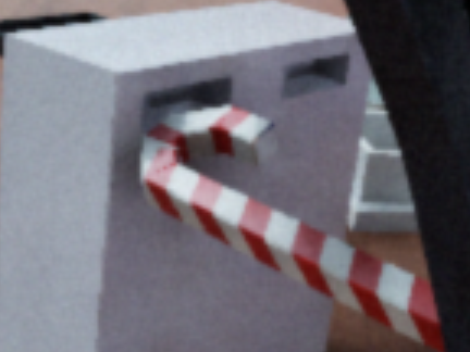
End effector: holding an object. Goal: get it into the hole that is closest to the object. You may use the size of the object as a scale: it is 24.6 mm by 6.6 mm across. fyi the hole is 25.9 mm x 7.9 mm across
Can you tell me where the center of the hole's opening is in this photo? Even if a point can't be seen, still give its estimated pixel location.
[188, 103]
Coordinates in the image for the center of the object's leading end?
[158, 138]
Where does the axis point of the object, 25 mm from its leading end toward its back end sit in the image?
[259, 185]
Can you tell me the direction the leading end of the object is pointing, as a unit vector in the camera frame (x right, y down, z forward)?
[-0.71, -0.32, 0.62]
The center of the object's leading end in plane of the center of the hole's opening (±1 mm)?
Yes
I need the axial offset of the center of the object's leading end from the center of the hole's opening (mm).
0.9 mm
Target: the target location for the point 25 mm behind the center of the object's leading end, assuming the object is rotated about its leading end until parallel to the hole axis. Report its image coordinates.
[262, 179]
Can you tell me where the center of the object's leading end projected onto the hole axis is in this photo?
[191, 104]
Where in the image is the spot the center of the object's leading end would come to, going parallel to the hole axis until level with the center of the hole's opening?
[155, 137]
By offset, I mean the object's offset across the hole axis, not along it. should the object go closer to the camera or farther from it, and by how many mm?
farther from the camera, 5.9 mm
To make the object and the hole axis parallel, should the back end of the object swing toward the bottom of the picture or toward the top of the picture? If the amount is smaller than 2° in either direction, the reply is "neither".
Up
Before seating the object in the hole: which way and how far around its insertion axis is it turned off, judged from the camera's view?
counterclockwise 25°
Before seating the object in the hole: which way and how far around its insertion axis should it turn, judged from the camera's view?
clockwise 25°
